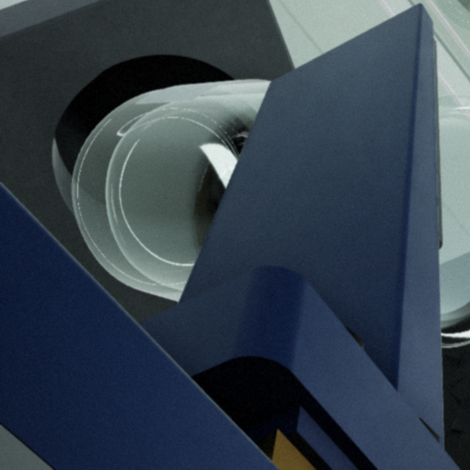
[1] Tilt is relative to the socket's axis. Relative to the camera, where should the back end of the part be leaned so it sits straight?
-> Away from the camera
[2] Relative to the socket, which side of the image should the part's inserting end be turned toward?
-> Right
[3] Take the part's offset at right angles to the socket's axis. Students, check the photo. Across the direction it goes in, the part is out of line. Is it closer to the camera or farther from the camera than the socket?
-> Farther
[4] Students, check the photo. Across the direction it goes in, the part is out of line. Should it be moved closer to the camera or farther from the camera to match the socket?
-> Closer
